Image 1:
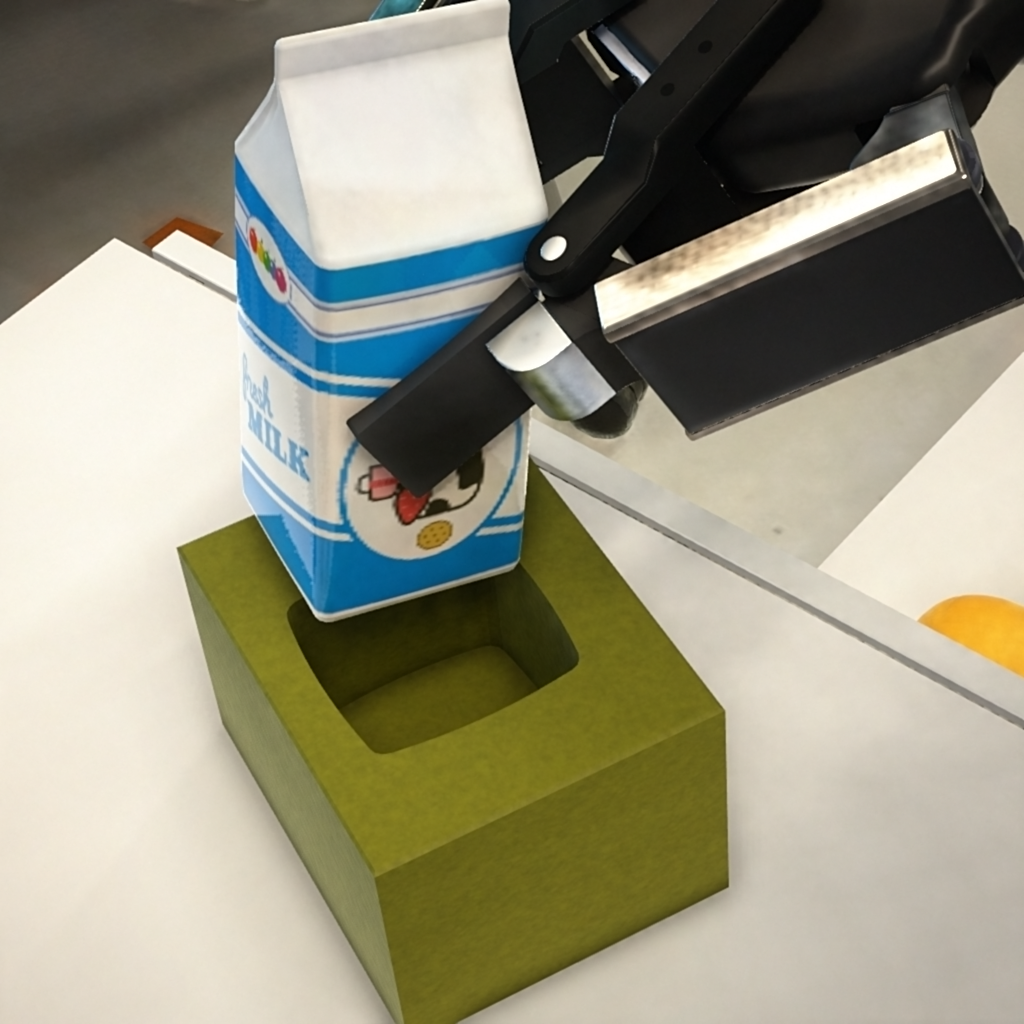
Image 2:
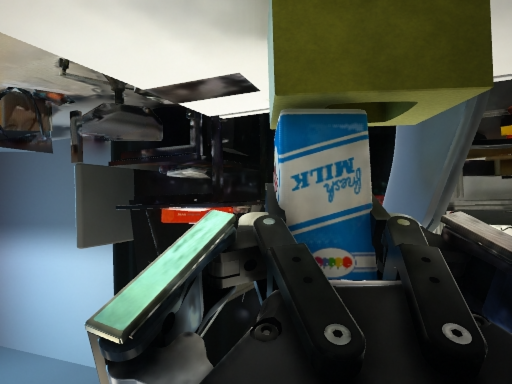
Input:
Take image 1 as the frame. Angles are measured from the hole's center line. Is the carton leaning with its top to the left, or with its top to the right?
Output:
Top to the right
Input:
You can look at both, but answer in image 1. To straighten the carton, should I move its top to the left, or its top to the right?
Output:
Top to the left
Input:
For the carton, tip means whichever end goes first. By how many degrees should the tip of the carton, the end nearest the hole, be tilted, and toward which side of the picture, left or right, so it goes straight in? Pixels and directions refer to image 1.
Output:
8° to the right
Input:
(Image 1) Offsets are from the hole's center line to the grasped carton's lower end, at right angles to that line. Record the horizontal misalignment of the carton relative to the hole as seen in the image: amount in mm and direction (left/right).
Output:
6 mm left
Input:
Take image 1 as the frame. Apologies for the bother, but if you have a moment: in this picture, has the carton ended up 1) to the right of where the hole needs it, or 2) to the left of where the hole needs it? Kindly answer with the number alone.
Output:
2
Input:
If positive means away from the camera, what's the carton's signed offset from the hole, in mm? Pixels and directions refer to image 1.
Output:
+22 mm
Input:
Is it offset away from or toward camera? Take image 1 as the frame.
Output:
Away
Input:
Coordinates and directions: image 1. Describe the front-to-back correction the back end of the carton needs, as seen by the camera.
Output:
Leaning toward the camera
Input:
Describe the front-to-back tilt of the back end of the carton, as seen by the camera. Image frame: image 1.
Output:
Leaning away from the camera
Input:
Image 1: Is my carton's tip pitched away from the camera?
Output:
No.
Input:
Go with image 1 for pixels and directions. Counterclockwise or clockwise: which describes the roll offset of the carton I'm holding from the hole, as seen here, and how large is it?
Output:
Clockwise, 2°.
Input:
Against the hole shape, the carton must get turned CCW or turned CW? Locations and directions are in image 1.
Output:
CCW
